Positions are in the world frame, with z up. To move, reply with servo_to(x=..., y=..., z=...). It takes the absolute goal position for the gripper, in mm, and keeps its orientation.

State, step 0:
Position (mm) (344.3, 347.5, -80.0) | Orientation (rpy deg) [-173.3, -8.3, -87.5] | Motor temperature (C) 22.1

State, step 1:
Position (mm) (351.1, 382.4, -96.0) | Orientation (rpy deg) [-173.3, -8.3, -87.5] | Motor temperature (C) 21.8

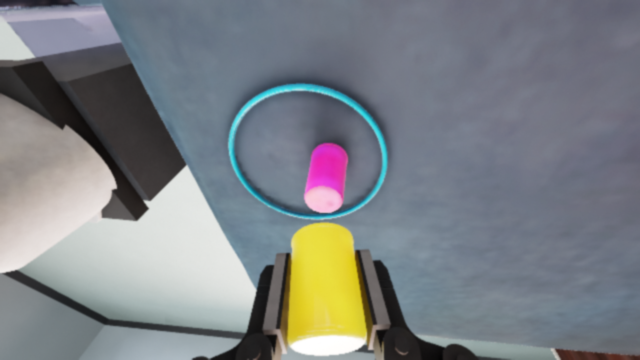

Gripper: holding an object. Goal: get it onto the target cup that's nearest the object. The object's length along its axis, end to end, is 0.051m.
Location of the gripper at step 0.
(344.3, 347.5, -80.0)

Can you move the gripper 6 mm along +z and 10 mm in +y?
servo_to(x=351.1, y=392.4, z=-90.0)
